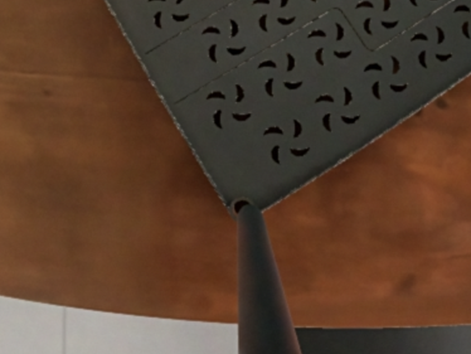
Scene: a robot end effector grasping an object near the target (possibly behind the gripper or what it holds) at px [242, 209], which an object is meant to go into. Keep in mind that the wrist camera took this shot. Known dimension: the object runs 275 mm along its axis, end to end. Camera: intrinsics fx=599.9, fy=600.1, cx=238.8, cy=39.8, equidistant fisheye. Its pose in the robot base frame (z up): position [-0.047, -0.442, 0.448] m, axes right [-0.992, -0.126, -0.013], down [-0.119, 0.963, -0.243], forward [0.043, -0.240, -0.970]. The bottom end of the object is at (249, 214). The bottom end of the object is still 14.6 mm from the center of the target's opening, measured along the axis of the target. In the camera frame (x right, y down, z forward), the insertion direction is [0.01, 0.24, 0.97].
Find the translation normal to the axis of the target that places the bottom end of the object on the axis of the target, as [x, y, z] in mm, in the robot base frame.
[4.8, -1.6, 0.0]
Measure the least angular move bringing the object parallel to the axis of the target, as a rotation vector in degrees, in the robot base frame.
[7, 2, 0]
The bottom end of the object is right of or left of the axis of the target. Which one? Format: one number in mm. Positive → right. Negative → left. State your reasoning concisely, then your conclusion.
Leading end at (249, 214), target at (242, 209)
Gap along the axis ≈ 14.6 mm
Pushed straight in, it lands at (249, 213)
Its miss has a component of 7.1 px right
Scale that way ≈ 1.56 px/mm
Offset = 7.1 / 1.56 = 4.6 mm
Answer: +4.6
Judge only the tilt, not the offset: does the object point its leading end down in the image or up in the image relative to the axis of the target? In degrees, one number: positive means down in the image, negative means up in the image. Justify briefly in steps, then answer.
Leading end at (249, 214)
50 mm back along its center line: (251, 229)
If it were straight, that would be at (249, 218)
The difference has a component of 11.4 px down in the image
At about 1.84 px/mm, that's 11.4 / 1.84 = 6.2 mm
Its rear end leans asin(6.2 / 50) = 7° that way, so its leading end points up in the image
Answer: -7
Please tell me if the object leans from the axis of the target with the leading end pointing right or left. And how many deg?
left, 1 degree
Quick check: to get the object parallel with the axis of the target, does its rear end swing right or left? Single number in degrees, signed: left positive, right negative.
+1
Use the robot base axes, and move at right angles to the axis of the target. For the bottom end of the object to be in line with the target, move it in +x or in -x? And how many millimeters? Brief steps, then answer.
Move right ≈ -4.5 mm, along [-0.99, -0.13, 0.00]
Move down in the image ≈ -2.2 mm, along [-0.13, 0.99, 0.00]
x: -4.5 × -0.99 + -2.2 × -0.13 = 4.7 mm
Answer: +x, 4.7 mm
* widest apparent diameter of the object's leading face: 20 px
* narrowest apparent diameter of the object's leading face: 20 px
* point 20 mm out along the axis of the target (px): (241, 211)
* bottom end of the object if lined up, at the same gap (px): (242, 210)
